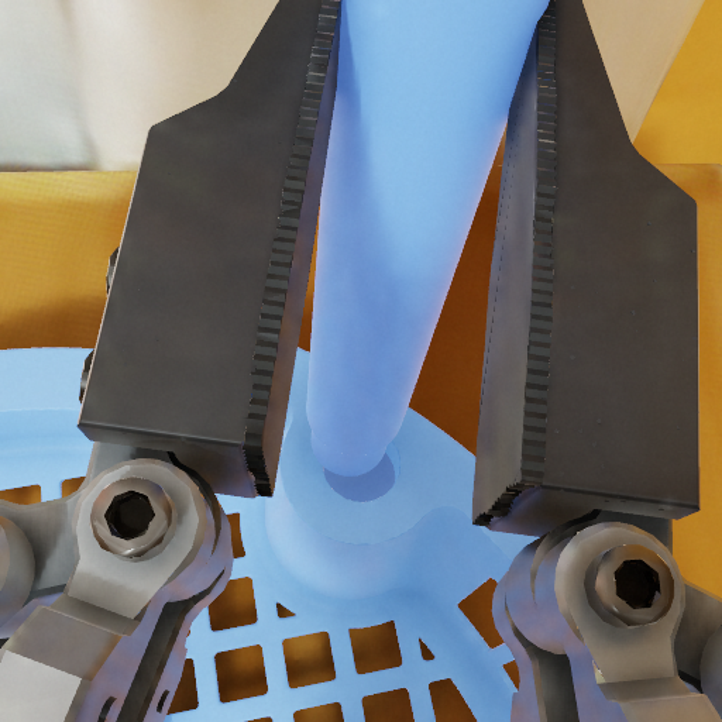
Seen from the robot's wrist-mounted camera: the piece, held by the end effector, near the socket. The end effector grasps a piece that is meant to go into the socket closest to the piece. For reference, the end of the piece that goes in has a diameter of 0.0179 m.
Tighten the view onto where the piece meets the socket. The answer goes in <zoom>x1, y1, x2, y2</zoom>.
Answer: <zoom>190, 300, 470, 580</zoom>
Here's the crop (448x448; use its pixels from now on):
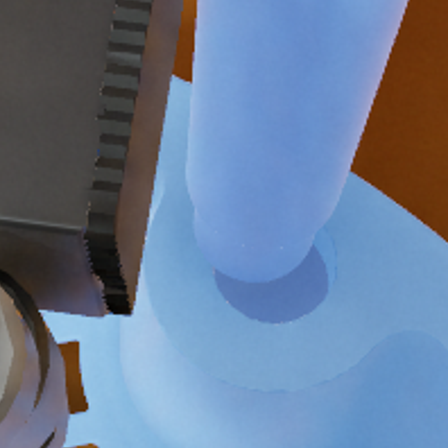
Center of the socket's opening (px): (274, 261)
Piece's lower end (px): (253, 226)
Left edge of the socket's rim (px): (212, 249)
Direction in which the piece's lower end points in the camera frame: [-0.08, 0.43, 0.90]
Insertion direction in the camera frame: [-0.06, 0.38, 0.92]
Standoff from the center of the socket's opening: 3.6 mm
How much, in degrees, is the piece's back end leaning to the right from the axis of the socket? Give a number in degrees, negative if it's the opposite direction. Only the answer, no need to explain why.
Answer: 0.8
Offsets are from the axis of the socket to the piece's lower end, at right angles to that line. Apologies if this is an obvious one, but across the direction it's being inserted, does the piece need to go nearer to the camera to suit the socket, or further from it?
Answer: nearer
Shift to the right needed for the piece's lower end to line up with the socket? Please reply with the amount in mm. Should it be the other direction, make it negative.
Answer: 4.0
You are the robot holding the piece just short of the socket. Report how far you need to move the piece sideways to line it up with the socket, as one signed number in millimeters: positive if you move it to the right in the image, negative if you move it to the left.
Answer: +4.0 mm
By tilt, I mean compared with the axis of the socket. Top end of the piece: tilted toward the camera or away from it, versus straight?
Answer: Away
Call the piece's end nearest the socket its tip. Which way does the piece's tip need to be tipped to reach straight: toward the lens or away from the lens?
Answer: Away from the lens, by 3.4°.
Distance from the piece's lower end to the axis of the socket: 5.4 mm
